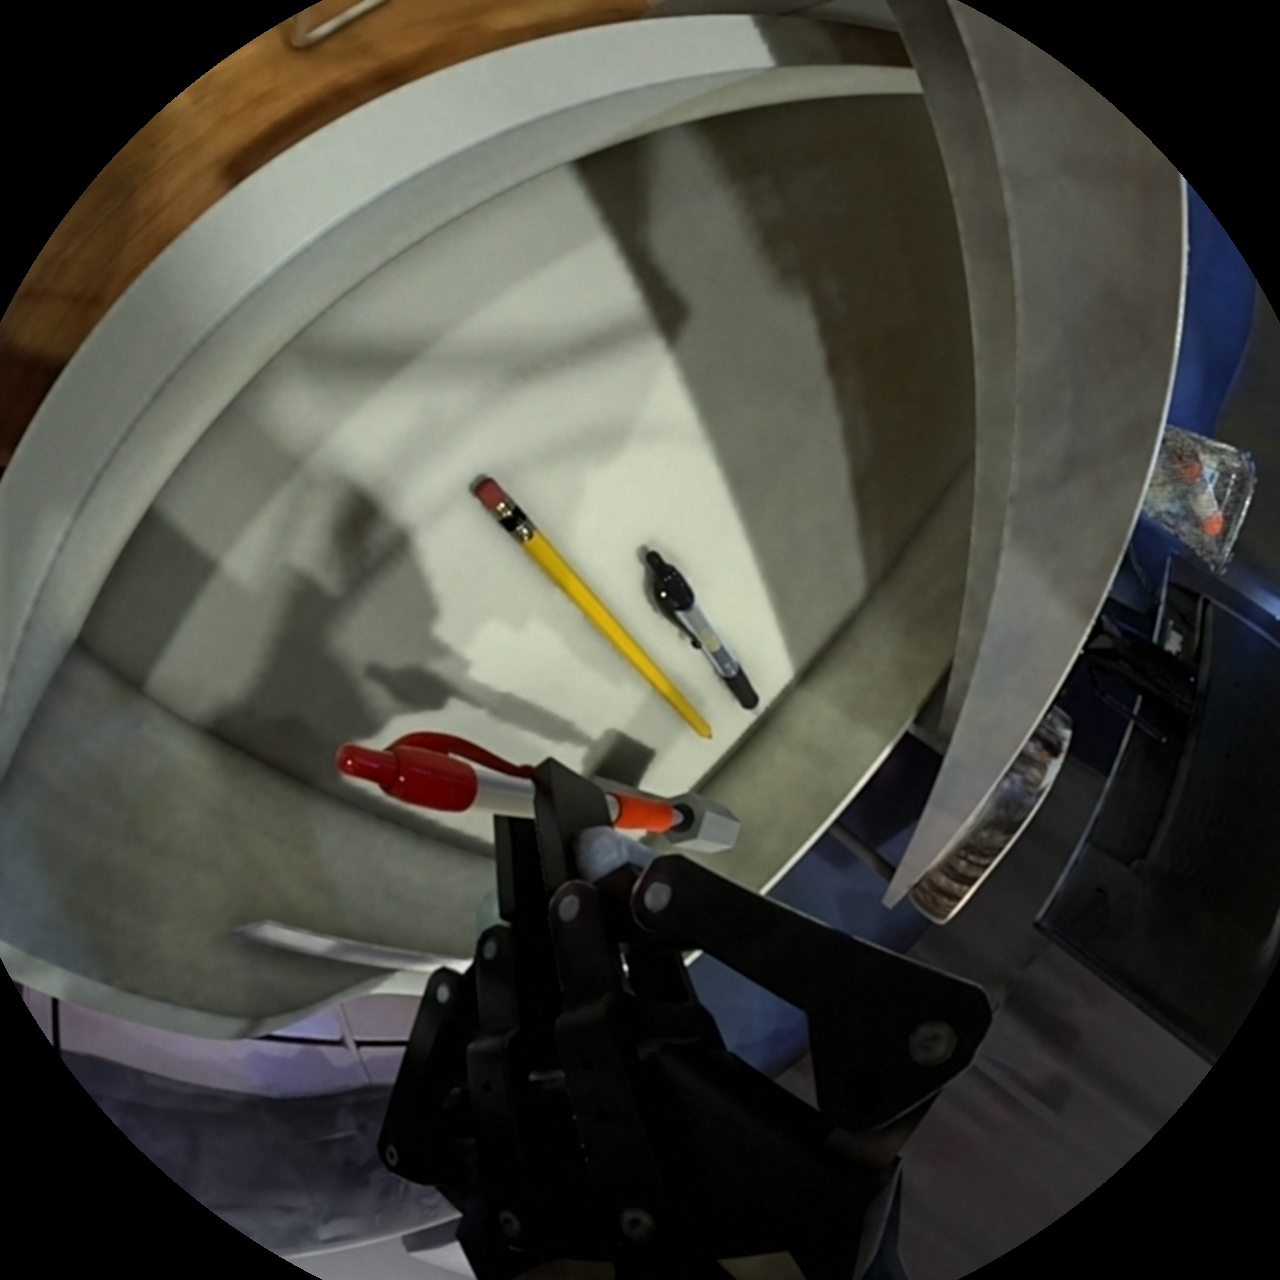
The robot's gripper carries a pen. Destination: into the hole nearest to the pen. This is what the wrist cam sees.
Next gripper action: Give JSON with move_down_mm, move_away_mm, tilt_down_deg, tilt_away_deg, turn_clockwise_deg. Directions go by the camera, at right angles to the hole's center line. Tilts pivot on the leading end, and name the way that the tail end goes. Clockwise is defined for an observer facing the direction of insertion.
{"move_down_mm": -0.2, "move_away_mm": -0.2, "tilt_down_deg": -5, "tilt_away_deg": 5, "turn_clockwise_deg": 0}
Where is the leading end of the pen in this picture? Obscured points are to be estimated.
(678, 817)
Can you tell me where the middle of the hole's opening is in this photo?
(680, 818)
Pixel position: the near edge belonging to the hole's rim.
(693, 822)
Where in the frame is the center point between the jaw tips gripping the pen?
(549, 792)
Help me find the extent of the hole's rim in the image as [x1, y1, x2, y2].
[666, 802, 694, 833]
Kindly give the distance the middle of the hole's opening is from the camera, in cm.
20.4 cm
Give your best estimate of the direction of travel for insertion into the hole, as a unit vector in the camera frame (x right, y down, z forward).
[0.51, 0.44, 0.74]
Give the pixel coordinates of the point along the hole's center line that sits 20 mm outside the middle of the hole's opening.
(656, 810)
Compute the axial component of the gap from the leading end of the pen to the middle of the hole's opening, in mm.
1.4 mm
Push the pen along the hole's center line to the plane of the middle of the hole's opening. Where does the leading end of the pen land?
(679, 818)
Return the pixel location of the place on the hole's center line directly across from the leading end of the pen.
(678, 817)
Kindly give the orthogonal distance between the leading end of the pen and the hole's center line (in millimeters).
0.3 mm
